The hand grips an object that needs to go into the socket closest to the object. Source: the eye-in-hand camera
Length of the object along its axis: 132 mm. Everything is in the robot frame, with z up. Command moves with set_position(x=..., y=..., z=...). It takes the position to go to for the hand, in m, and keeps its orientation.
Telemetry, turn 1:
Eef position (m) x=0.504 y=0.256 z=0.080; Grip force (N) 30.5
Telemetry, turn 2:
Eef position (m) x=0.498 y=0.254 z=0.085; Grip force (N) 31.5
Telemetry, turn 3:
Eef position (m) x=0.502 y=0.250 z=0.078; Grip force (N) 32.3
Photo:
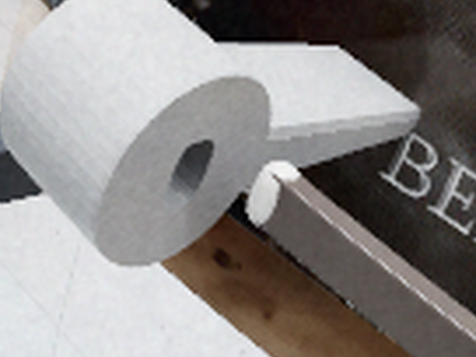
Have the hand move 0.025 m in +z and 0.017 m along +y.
set_position(x=0.502, y=0.267, z=0.103)
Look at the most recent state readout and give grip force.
32.3 N
